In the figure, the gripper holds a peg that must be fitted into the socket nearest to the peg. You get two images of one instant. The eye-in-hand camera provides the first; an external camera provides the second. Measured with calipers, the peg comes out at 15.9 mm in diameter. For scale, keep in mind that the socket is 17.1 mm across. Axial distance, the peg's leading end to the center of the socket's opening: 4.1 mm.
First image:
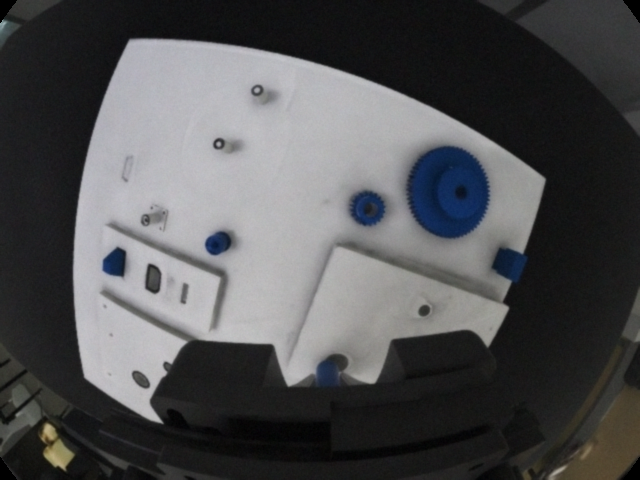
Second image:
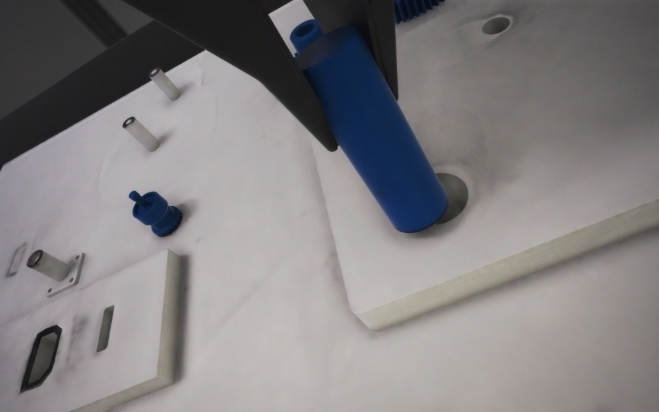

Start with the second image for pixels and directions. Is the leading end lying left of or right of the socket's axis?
Left
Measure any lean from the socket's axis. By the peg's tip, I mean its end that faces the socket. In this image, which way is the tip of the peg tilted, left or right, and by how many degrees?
Right, 5 degrees
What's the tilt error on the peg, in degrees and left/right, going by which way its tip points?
5° right
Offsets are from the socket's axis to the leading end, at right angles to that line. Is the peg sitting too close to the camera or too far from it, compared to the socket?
Too close
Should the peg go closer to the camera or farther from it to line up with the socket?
Farther
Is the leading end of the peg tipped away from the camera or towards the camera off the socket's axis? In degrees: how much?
Towards, 13 deg
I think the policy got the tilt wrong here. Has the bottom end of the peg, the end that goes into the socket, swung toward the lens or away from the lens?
toward
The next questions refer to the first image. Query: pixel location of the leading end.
(327, 369)
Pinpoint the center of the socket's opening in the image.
(336, 363)
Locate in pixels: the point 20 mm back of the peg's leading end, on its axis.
(327, 382)
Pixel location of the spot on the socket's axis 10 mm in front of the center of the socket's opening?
(337, 371)
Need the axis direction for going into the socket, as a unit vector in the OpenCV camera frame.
[0.01, -0.18, 0.98]
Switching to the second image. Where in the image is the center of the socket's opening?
(435, 197)
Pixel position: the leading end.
(419, 210)
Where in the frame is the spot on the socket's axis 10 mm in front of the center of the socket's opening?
(426, 175)
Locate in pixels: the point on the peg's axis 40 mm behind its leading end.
(344, 85)
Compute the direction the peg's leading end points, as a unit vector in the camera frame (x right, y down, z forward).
[0.51, 0.67, 0.53]
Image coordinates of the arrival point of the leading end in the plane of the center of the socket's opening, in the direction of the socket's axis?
(423, 219)
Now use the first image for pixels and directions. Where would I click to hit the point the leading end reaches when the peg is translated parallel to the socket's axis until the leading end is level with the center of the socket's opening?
(327, 366)
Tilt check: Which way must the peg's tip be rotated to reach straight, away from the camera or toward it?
The tip must be rotated 14° toward the camera.
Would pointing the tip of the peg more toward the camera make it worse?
No
